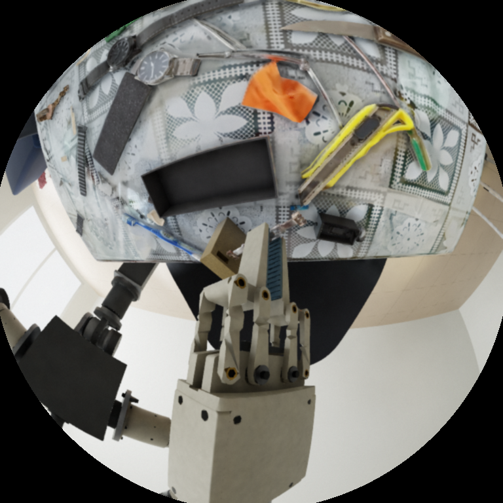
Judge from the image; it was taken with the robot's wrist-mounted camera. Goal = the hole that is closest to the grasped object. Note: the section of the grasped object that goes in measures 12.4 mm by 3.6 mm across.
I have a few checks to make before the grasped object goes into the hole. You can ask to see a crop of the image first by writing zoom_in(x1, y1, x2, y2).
zoom_in(180, 210, 280, 310)
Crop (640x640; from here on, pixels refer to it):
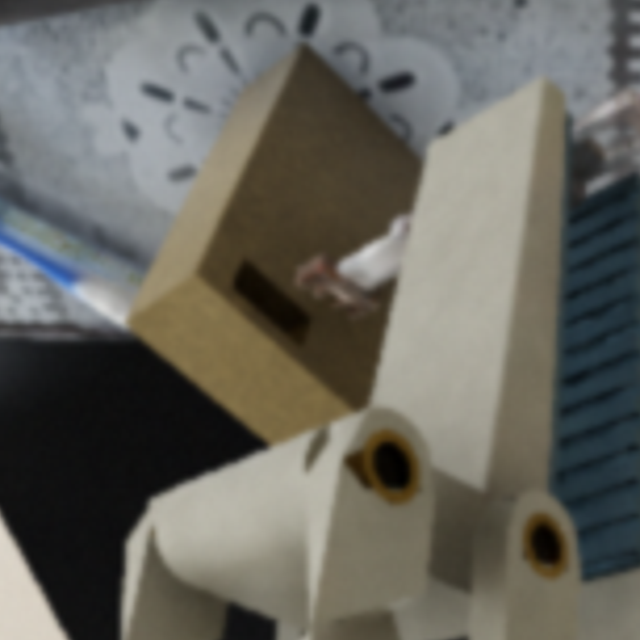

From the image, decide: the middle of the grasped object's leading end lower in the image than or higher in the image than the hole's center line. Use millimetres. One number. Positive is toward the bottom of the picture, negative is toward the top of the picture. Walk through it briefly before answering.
Leading end at (325, 294), hole at (273, 303)
Gap along the axis ≈ 11.5 mm
Pushed straight in, it lands at (276, 323)
Its miss has a component of 19.4 px toward the bottom of the picture
Scale that way ≈ 6.17 px/mm
Offset = 19.4 / 6.17 = 3.1 mm
Answer: 3.1

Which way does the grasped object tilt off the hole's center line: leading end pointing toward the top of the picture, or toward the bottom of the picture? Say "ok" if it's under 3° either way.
ok

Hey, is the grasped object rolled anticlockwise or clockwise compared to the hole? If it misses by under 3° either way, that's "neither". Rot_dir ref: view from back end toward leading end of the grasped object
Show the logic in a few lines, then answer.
Across its leading end, its midline runs from (295, 276) to (354, 311)
Matched to the hole, that would run from (297, 269) to (353, 318)
So it's rolled about 13° anticlockwise
Answer: Anticlockwise

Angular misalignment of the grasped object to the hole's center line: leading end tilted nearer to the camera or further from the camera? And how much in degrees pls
5° further

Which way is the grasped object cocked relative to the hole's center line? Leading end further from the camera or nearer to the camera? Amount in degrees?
5° further

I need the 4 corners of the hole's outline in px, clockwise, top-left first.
(244, 256), (312, 318), (302, 349), (231, 286)

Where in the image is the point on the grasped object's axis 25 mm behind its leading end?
(440, 231)

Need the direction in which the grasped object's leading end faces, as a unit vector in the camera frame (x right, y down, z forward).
[-0.73, 0.37, 0.58]

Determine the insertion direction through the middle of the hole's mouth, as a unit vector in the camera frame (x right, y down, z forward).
[-0.75, 0.42, 0.50]

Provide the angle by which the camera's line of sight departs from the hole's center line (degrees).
51

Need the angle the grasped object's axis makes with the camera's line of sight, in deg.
48

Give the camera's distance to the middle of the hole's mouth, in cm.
18.8 cm
